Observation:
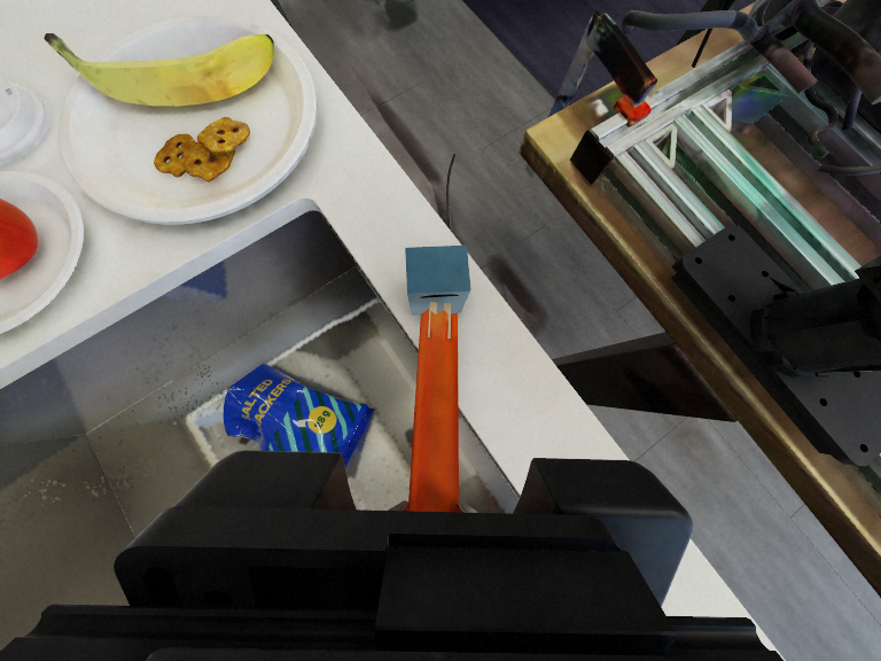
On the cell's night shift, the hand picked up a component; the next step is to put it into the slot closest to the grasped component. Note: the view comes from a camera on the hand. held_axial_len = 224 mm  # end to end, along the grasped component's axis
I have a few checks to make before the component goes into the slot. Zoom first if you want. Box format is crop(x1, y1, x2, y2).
crop(310, 250, 510, 450)
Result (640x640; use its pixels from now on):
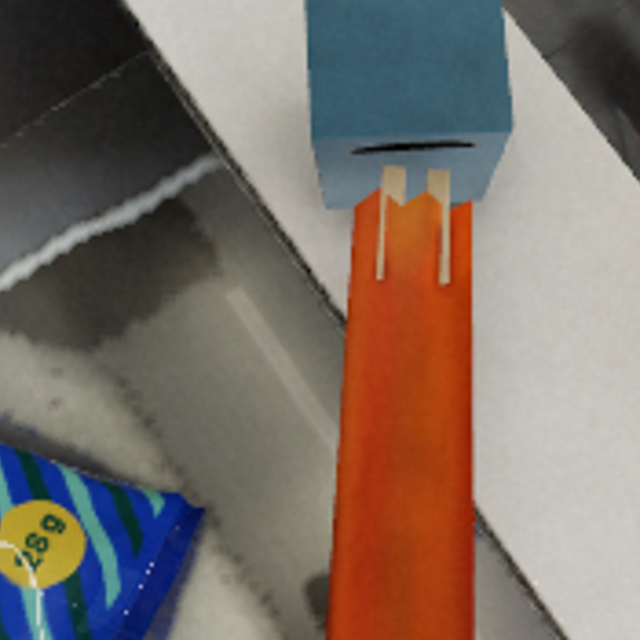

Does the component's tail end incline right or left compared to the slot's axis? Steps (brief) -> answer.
Leading end at [416, 171]
50 mm back along its center line: [409, 387]
If it were straight, that would be at [432, 401]
The difference has a component of 21.7 px left
At about 4.93 px/mm, that's 21.7 / 4.93 = 4.4 mm
Its tail end leans asin(4.4 / 50) = 5° that way, so its leading end points right
Answer: Left

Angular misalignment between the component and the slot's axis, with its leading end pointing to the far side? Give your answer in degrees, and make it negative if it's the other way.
17

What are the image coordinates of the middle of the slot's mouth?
[413, 146]

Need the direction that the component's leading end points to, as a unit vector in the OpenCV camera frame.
[0.03, -0.88, 0.47]

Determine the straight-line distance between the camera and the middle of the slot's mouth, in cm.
20.0 cm

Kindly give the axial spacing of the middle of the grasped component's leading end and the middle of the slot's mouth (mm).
4.6

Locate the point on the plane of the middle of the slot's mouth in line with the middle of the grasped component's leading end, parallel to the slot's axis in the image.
[414, 151]
